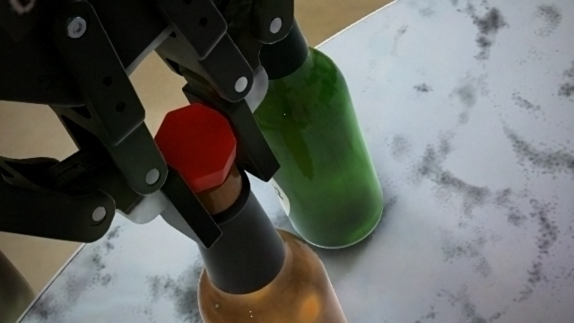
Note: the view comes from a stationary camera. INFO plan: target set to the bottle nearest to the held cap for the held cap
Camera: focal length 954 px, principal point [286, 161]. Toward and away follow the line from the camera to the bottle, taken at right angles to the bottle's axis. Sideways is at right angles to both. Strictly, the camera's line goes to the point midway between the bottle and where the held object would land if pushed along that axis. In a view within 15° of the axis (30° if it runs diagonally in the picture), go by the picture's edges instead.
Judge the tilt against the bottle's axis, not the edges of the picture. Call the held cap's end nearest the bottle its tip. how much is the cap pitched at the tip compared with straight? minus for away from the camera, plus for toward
-24.5°

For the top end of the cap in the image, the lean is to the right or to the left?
right

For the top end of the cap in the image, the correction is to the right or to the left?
left
